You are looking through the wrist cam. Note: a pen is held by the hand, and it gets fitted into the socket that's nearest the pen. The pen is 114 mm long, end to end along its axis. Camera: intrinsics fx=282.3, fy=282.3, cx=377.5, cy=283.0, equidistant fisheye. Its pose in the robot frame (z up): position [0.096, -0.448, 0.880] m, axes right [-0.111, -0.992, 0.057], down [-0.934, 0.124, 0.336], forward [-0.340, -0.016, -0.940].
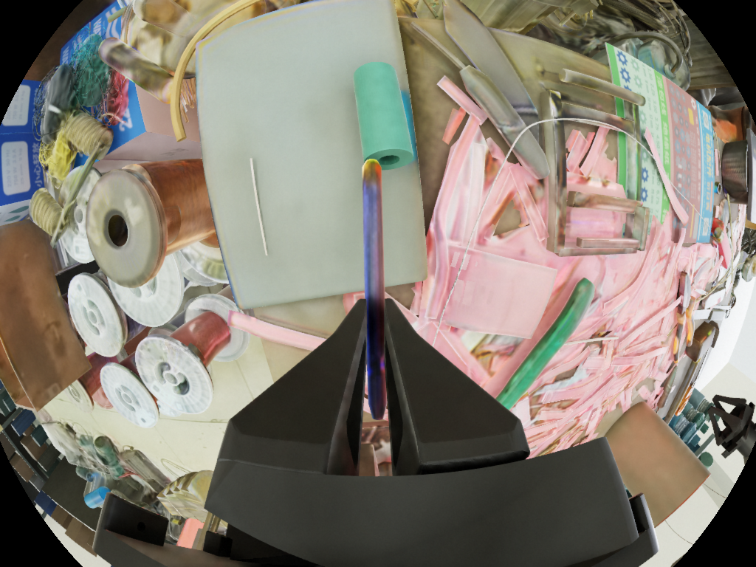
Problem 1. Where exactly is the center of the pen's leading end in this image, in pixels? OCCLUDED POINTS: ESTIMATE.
(371, 161)

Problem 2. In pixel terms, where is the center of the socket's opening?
(388, 160)

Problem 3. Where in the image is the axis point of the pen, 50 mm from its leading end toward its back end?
(374, 274)

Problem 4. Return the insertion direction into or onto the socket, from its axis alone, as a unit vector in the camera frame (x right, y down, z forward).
[-0.12, -0.99, 0.01]

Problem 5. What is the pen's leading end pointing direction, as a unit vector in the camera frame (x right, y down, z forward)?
[-0.02, -1.00, 0.00]

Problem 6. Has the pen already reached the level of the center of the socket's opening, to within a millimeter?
Yes

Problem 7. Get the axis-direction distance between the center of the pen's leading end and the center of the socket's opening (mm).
0.9 mm

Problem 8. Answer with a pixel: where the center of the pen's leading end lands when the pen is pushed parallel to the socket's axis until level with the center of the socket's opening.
(371, 159)

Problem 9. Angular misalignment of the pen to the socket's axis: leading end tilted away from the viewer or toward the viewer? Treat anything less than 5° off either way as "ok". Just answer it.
ok

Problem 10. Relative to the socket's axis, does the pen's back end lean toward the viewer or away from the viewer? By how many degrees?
0°

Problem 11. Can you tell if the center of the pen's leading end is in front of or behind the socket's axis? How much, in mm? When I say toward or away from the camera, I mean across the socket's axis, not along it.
In front, 3.2 mm

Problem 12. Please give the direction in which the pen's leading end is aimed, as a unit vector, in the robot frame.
[0.94, -0.10, -0.33]

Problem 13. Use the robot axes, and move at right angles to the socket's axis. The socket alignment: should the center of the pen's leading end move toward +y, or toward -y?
-y

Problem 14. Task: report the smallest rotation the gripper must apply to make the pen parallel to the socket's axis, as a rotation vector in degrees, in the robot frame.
[2, 1, 5]

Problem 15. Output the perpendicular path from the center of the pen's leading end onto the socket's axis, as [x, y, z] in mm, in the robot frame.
[-0.9, -7.9, -2.4]

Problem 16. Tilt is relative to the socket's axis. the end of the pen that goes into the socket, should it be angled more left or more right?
left

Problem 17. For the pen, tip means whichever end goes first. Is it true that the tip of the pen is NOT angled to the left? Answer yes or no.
yes
